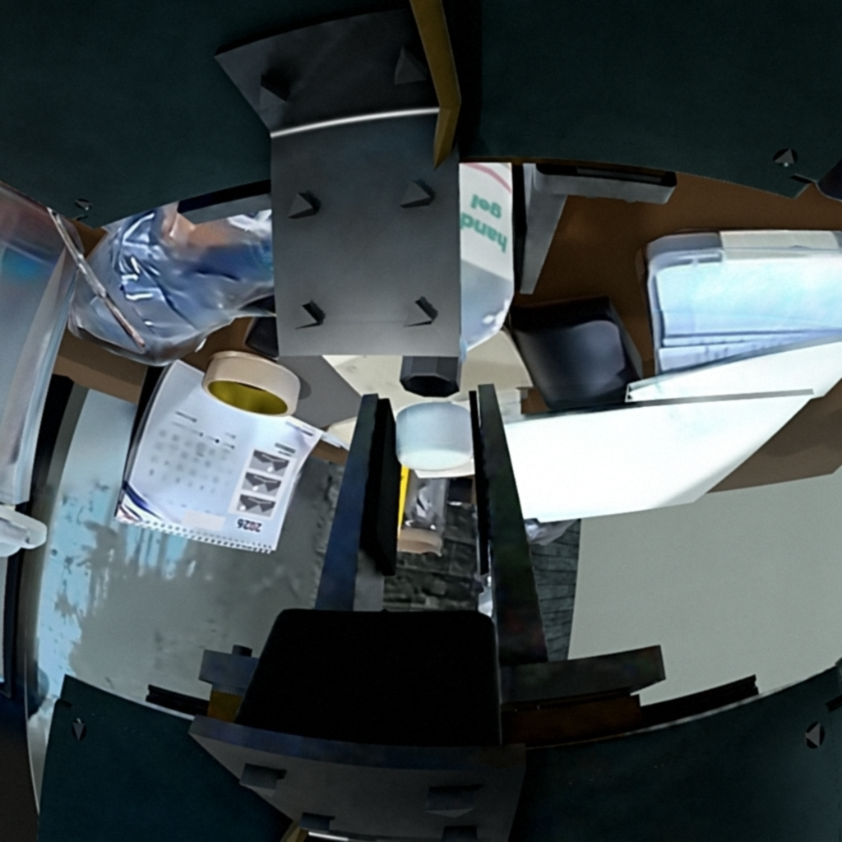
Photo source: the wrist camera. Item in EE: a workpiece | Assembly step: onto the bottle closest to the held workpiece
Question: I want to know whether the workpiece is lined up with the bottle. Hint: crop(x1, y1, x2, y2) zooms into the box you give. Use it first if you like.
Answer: crop(340, 340, 500, 500)
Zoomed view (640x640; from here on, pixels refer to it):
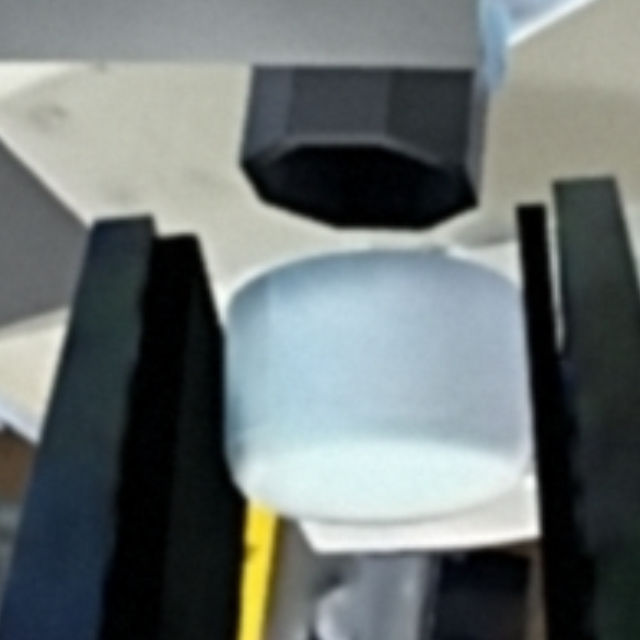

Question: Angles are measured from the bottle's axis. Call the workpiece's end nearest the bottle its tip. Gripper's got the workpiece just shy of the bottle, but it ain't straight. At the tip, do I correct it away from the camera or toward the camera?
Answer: Toward

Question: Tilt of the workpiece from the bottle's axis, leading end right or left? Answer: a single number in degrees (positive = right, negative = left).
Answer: -7

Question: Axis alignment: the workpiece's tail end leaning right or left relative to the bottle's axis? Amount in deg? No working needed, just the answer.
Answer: 7° right

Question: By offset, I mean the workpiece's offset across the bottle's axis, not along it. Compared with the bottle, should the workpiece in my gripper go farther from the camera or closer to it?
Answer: It should go closer to the camera.

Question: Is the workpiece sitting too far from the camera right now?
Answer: Yes
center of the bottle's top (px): [360, 186]
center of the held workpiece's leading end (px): [375, 315]
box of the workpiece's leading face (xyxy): [224, 249, 525, 372]
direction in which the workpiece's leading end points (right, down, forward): [-0.01, -0.92, 0.40]
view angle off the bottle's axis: 66°
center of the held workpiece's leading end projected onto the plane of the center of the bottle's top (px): [384, 228]
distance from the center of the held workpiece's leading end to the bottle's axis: 7.3 mm
